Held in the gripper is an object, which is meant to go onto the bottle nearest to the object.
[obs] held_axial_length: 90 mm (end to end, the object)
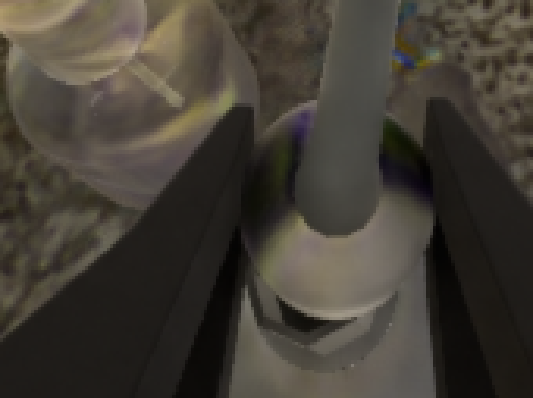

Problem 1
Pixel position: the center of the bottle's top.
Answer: (306, 265)
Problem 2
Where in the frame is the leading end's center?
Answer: (336, 219)
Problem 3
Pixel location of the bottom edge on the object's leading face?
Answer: (334, 319)
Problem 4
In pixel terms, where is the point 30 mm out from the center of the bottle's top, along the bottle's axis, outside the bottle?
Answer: (259, 217)
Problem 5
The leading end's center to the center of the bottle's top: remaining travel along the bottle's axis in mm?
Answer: Can't tell exactly from nearly end-on: about 0 to 11 mm. A side view would settle it.
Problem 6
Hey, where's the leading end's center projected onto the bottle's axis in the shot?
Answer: (301, 259)
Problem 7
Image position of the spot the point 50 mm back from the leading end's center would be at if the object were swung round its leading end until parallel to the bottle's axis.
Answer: (256, 97)
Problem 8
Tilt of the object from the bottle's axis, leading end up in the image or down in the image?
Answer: Up
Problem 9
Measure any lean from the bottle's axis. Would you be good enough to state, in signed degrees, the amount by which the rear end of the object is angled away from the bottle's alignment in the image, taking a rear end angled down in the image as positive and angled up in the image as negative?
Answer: +4°
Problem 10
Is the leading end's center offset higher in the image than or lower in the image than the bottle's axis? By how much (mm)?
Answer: Higher, 5.2 mm
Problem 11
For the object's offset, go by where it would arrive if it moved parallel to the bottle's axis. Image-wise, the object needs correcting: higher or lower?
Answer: Lower
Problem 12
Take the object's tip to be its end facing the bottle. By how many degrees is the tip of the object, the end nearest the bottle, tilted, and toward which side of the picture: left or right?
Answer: 9° to the left
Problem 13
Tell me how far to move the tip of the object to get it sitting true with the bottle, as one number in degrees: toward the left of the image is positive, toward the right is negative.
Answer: -9°
